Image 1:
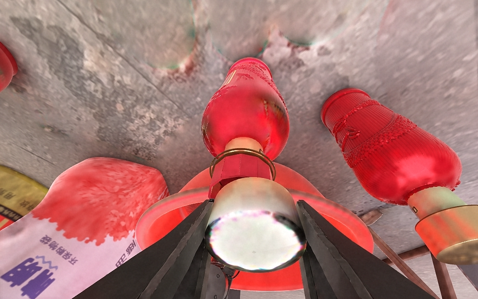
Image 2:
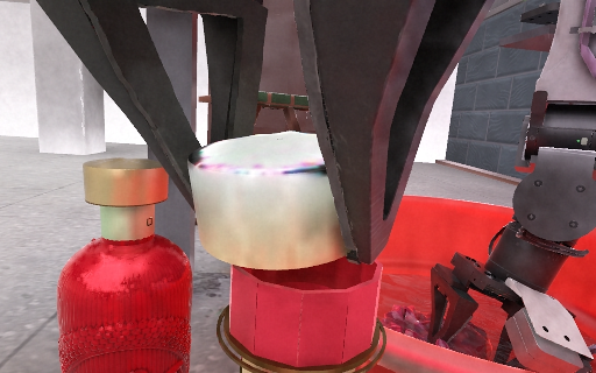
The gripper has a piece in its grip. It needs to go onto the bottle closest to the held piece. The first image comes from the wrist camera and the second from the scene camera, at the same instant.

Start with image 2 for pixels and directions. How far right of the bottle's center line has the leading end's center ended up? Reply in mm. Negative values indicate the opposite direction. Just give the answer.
-6
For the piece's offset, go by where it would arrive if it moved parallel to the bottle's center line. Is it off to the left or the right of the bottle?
left
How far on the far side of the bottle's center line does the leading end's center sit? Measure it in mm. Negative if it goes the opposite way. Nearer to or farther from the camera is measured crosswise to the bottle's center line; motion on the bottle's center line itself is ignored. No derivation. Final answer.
4
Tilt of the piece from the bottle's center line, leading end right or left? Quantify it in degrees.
right, 5 degrees
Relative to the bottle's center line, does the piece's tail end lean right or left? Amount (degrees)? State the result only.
left, 5 degrees
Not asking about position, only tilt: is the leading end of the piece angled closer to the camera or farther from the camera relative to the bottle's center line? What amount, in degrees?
farther, 8 degrees
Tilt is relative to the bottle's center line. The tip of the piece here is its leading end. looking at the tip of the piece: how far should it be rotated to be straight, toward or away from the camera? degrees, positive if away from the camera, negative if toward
-8°
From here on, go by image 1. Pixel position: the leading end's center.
(253, 208)
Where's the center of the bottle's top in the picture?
(240, 198)
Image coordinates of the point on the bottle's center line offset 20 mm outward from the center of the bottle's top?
(238, 231)
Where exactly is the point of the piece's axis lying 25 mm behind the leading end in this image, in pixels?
(253, 252)
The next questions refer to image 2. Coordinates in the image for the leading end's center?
(284, 227)
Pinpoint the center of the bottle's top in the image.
(306, 257)
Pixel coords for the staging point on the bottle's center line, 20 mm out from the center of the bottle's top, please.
(311, 183)
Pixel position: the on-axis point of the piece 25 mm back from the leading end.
(280, 137)
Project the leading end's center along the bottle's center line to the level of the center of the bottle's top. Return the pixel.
(283, 249)
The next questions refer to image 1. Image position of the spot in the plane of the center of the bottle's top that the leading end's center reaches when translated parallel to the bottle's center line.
(253, 198)
